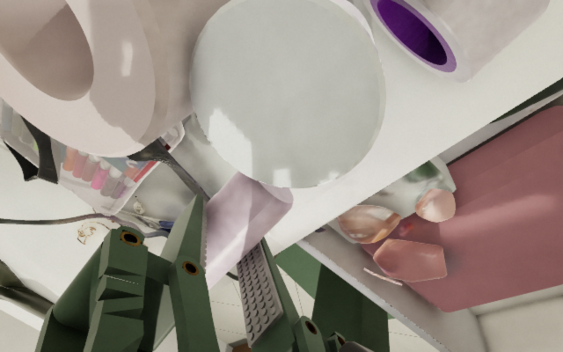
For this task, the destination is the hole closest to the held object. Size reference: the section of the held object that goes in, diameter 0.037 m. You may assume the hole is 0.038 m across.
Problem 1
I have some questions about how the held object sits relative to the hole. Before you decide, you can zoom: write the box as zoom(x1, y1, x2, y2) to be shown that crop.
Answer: zoom(220, 0, 550, 330)
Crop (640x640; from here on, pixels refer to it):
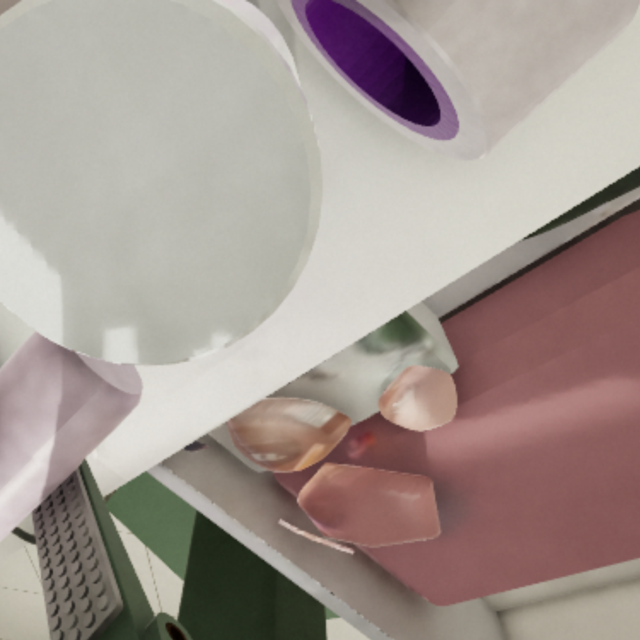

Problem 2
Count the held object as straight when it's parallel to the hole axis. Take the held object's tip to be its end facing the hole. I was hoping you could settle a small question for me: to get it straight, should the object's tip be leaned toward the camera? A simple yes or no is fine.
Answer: Yes

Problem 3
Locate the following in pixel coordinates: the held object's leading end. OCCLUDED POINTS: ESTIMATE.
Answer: (102, 352)

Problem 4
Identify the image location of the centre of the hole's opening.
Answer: (369, 65)

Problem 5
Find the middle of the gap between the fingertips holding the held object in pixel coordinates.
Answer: (2, 448)

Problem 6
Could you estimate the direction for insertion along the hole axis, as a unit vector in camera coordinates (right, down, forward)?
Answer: [0.63, -0.68, -0.37]

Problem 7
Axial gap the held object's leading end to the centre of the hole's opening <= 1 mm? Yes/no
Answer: no

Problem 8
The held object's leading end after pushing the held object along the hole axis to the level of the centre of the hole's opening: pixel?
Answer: (367, 66)
